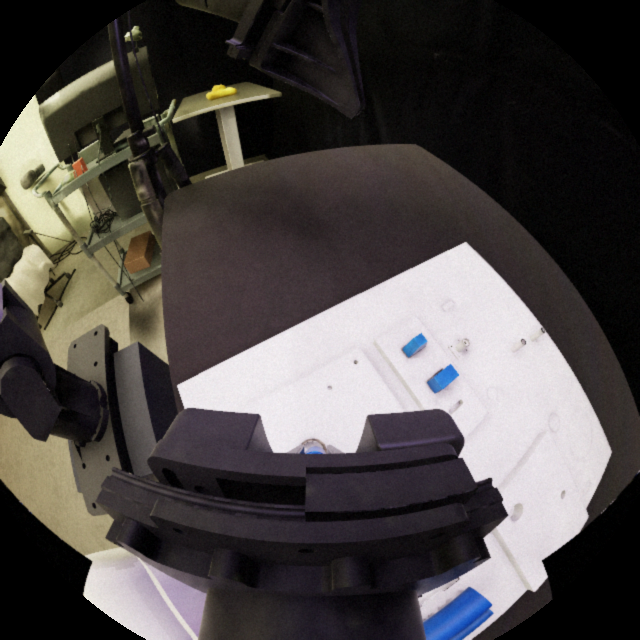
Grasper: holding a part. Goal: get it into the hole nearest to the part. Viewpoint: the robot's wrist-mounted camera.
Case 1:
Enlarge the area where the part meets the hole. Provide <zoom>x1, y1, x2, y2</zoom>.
<zoom>270, 410, 370, 510</zoom>
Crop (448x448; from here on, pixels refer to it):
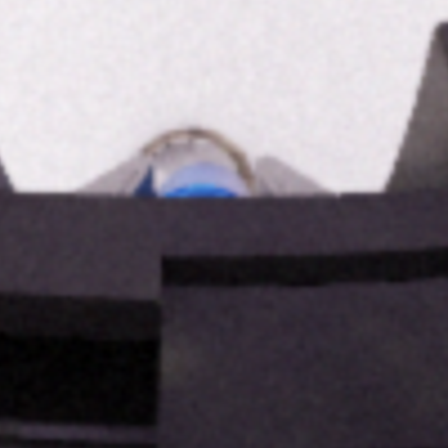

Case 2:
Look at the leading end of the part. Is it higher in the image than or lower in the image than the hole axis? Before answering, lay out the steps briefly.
Leading end at (203, 209), hole at (190, 191)
Gap along the axis ≈ 1.0 mm
Pushed straight in, it lands at (203, 209)
Its miss has a component of 18.2 px down in the image
Scale that way ≈ 5.89 px/mm
Offset = 18.2 / 5.89 = 3.1 mm
Answer: lower

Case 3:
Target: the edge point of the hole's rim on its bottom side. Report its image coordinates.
(190, 243)

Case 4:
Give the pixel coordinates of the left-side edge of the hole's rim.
(135, 190)

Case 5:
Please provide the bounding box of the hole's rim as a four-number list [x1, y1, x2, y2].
[135, 139, 244, 243]

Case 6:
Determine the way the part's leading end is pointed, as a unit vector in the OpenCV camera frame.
[-0.01, 0.43, 0.90]

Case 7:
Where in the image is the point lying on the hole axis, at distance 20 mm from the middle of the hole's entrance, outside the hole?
(187, 191)
